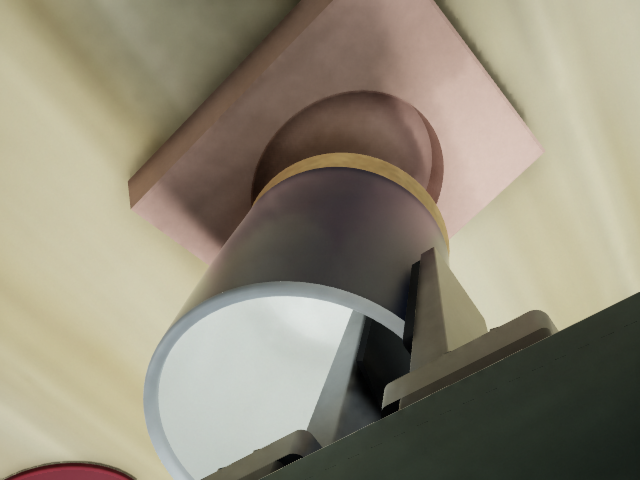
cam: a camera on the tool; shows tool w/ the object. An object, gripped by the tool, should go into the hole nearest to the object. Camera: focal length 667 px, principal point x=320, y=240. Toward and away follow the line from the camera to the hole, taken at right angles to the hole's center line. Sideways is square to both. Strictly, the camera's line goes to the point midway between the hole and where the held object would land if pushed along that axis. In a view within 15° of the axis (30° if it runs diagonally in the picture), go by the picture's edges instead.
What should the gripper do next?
Swing the object's rear end 17° right and 19° away from the camera, pivoting on its leading end. Shift the object 15 mm right and 10 mm towards the camera. Then guide it straight in.

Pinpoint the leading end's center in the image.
x=345, y=251

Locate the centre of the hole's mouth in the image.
x=350, y=189

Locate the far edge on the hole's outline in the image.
x=394, y=255

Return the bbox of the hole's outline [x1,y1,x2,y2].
[251, 90, 443, 275]

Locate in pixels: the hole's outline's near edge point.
x=299, y=111

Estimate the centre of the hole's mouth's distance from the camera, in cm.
25.8 cm

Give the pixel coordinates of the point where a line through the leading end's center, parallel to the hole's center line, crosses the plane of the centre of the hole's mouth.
x=331, y=229
